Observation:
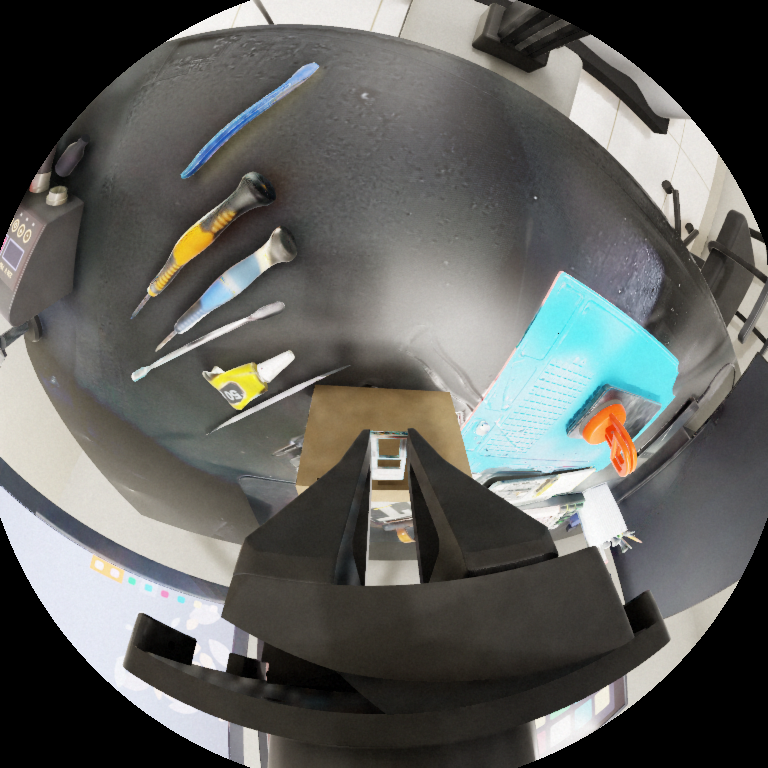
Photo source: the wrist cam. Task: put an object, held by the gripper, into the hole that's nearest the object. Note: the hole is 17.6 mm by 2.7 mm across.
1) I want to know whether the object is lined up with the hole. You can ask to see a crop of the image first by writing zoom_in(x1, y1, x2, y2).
zoom_in(320, 400, 430, 510)
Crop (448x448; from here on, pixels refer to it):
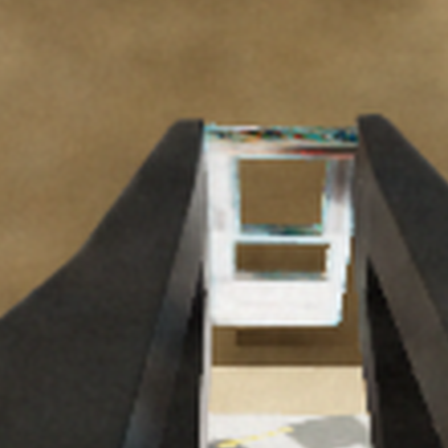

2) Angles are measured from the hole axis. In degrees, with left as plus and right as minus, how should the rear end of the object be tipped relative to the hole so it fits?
-4.5°

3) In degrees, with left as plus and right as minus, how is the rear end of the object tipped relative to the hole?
+4.5°

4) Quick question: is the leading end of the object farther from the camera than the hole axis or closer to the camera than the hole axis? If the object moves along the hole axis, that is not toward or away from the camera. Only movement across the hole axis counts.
Closer

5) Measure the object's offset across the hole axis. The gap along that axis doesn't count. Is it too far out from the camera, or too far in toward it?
Too far in toward the camera, 5 mm.

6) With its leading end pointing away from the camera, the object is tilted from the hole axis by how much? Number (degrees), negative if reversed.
-0.2

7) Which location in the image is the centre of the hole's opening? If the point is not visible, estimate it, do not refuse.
(300, 339)

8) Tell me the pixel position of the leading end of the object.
(274, 322)

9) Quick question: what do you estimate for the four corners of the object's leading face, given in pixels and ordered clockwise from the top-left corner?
(211, 316), (336, 318), (336, 326), (211, 325)

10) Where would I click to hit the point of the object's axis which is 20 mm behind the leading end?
(280, 232)

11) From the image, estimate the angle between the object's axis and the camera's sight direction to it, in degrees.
30.3

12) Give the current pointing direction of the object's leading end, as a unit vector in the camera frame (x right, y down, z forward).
[-0.03, 0.76, 0.65]

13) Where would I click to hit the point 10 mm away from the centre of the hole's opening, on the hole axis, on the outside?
(310, 303)

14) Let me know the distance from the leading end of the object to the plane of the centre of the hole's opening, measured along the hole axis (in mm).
12

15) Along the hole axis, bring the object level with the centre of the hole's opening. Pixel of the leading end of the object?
(264, 363)

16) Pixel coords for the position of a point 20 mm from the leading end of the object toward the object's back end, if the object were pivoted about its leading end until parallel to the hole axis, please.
(294, 236)
